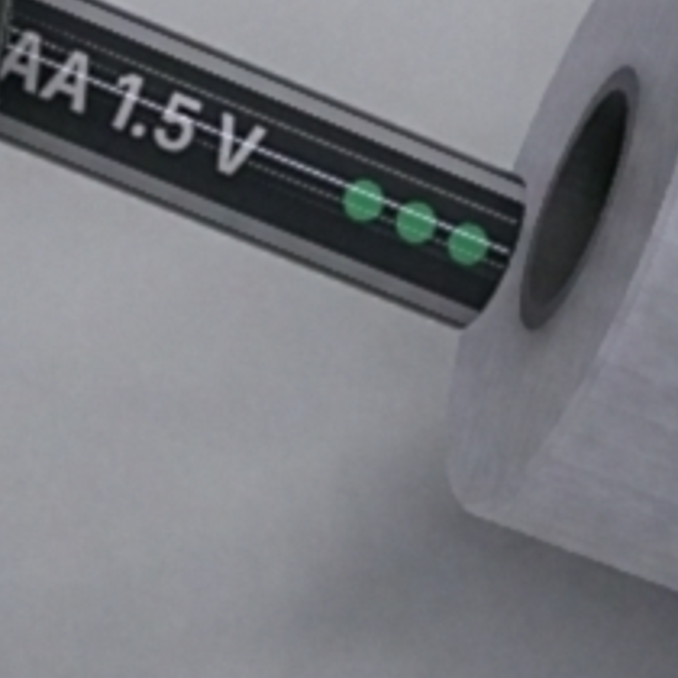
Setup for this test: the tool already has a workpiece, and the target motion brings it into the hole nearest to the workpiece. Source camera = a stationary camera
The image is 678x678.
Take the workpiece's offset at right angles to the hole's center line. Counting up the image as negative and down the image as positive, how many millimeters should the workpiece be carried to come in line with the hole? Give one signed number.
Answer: -5 mm
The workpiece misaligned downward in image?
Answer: Yes
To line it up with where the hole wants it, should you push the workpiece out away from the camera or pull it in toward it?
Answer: Pull in
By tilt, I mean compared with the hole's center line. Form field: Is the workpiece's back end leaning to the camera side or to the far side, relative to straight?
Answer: The back end leans 3° to the camera side.
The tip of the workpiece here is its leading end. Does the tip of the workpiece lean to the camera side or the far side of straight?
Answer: It leans to the far side, by 3°.
